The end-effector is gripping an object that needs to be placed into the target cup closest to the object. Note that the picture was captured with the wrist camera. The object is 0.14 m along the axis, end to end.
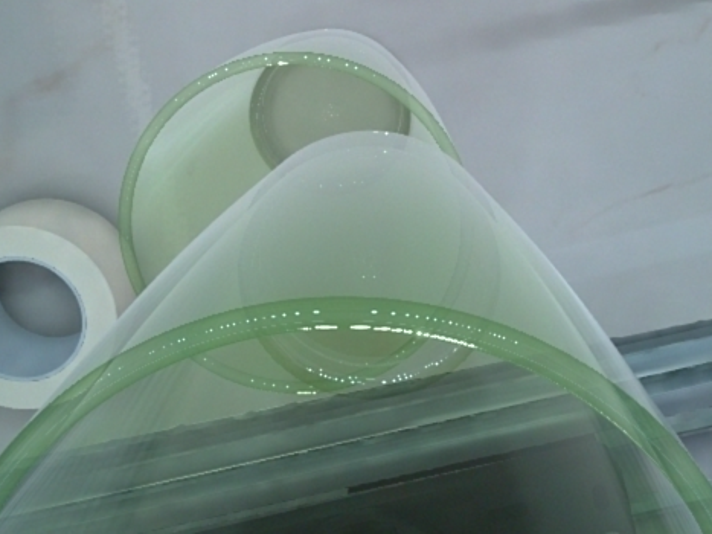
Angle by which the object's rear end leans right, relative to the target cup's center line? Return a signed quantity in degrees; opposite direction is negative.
0
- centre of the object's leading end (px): (370, 258)
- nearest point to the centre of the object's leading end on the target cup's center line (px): (293, 235)
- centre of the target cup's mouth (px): (295, 229)
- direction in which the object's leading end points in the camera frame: [0.00, -0.16, 0.99]
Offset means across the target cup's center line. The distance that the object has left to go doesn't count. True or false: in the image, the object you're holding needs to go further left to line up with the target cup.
True
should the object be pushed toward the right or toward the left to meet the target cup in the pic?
toward the left
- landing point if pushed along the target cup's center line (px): (370, 252)
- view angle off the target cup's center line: 19°
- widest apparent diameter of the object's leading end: 262 px
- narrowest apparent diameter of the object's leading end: 251 px
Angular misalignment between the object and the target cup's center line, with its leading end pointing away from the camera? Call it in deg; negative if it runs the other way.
1
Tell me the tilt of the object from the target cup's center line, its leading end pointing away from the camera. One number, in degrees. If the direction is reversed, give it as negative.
1
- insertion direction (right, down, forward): [0.01, -0.18, 0.98]
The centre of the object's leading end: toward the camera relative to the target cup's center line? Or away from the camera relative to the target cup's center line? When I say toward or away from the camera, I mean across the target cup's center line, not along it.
away
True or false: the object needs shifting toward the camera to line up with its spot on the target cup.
True
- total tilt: 1°
